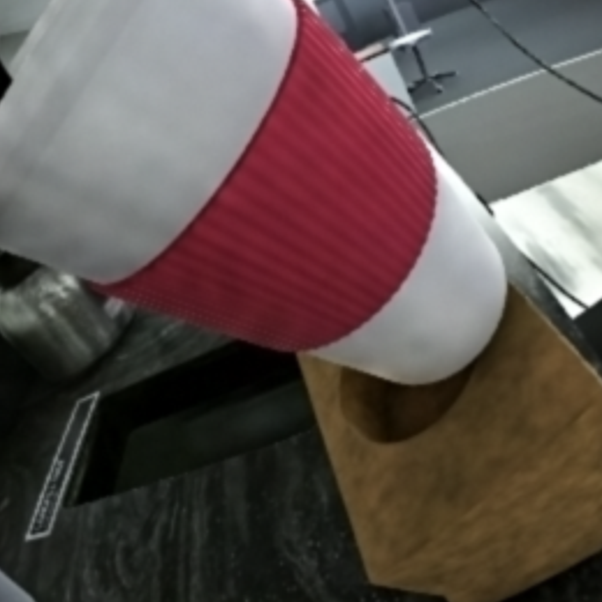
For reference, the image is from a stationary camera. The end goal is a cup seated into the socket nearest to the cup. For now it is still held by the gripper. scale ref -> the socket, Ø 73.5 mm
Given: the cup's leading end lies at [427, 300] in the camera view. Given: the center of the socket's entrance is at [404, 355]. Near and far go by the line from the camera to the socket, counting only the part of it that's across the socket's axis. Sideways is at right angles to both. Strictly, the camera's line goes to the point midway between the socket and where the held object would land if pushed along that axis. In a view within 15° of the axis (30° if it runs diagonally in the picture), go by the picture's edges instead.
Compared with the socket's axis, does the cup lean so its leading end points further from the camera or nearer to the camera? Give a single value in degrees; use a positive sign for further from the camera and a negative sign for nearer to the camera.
13

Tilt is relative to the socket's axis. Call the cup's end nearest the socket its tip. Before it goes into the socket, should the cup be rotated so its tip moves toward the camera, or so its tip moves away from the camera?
It should be rotated so its tip moves toward the camera.

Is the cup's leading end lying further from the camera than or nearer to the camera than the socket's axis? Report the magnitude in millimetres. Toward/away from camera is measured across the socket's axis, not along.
1.4 mm nearer

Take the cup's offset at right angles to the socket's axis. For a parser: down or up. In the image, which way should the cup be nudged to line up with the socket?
down

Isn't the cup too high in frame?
Yes

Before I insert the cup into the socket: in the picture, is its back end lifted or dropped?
Dropped

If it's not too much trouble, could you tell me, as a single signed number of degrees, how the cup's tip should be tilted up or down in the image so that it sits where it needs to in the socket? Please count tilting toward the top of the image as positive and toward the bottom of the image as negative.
-2°

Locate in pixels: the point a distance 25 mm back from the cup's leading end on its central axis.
[392, 275]

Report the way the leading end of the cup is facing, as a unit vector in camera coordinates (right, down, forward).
[0.65, 0.31, 0.69]

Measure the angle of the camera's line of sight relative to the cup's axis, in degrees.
37

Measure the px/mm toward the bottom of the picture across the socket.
2.5

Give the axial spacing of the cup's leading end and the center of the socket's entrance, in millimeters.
7.7

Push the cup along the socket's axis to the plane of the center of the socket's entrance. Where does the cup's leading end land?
[439, 309]

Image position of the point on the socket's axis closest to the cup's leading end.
[391, 347]
